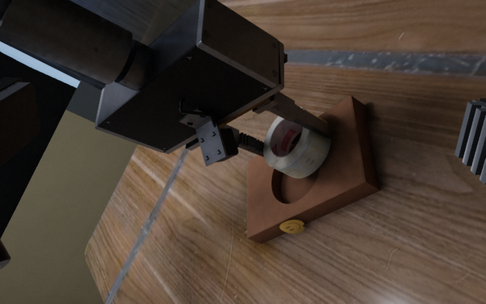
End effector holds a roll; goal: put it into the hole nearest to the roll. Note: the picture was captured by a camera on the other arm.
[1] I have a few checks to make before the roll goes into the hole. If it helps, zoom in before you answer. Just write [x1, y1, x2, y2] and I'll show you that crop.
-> [220, 50, 400, 230]
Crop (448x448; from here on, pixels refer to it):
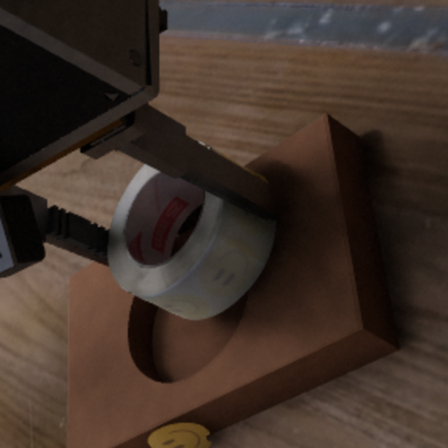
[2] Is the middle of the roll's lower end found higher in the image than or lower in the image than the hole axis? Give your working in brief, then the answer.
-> Leading end at (215, 243), hole at (186, 301)
Gap along the axis ≈ 2.2 mm
Pushed straight in, it lands at (219, 246)
Its miss has a component of 63.9 px toward the top of the picture
Scale that way ≈ 2.42 px/mm
Offset = 63.9 / 2.42 = 26.4 mm
Answer: higher
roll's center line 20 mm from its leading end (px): (181, 224)
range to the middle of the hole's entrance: 47.0 cm
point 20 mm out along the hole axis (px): (152, 283)
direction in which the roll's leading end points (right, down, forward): [0.75, 0.38, 0.54]
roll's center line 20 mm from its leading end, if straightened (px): (181, 224)
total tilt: 1 degree
